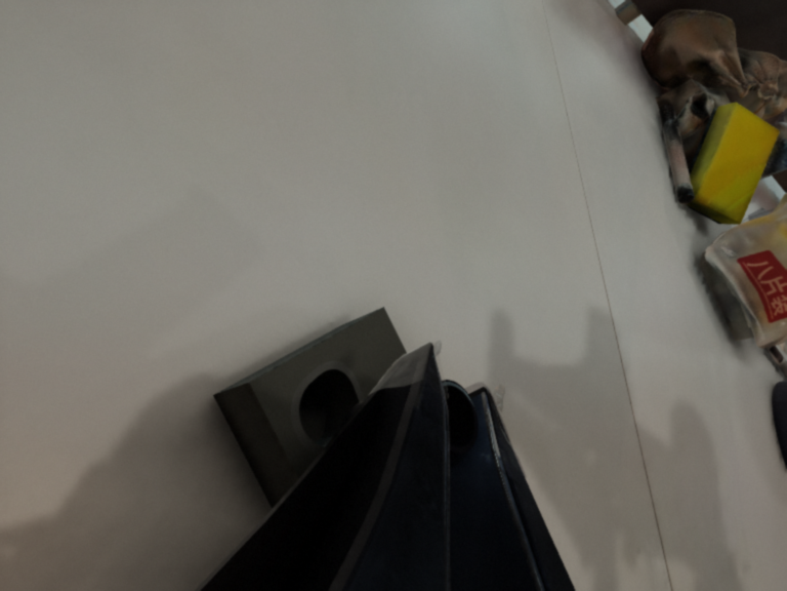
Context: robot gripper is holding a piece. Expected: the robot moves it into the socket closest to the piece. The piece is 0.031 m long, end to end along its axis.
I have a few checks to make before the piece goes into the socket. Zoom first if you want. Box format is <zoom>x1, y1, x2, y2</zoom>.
<zoom>260, 270, 540, 550</zoom>
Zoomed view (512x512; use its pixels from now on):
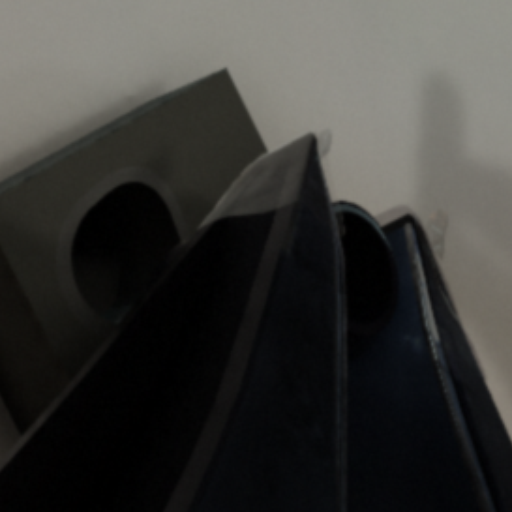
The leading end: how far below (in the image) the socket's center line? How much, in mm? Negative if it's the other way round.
+8.0
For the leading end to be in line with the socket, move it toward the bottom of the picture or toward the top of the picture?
Up
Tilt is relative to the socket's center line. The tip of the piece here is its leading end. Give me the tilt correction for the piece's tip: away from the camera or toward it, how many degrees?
Away from the camera, 4°
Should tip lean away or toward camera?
away
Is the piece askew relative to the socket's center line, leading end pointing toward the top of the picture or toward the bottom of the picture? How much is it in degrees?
Down, 6°
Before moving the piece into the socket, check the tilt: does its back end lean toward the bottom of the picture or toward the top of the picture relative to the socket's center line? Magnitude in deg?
Up, 6°
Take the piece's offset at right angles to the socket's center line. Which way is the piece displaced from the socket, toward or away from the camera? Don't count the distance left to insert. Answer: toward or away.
away
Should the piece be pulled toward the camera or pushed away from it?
pulled
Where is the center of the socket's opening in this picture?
[132, 251]
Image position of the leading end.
[188, 303]
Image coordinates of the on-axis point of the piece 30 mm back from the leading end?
[352, 260]
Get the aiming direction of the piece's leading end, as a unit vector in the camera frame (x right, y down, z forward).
[-0.66, 0.37, 0.66]
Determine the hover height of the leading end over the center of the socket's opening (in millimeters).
7.1 mm
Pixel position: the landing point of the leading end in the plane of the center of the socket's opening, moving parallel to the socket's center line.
[160, 306]
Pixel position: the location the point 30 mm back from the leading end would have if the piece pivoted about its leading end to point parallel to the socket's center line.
[345, 290]
